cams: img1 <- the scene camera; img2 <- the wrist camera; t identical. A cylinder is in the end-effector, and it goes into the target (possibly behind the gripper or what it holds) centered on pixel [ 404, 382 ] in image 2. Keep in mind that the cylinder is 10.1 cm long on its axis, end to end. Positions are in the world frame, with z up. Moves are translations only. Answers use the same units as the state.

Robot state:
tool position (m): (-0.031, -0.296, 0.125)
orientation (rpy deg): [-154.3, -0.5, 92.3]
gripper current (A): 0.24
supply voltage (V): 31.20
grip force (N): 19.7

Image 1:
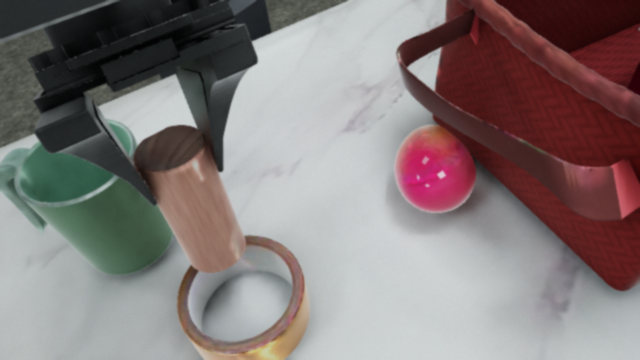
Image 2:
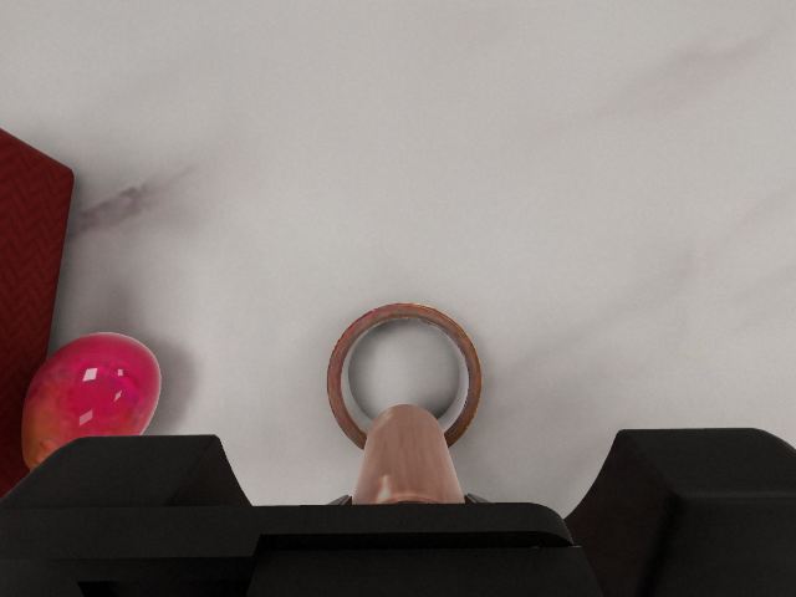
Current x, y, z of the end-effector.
(-0.031, -0.296, 0.125)
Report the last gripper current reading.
0.24 A
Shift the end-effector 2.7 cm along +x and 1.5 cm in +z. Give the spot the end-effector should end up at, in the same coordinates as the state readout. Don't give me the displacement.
(-0.004, -0.296, 0.140)
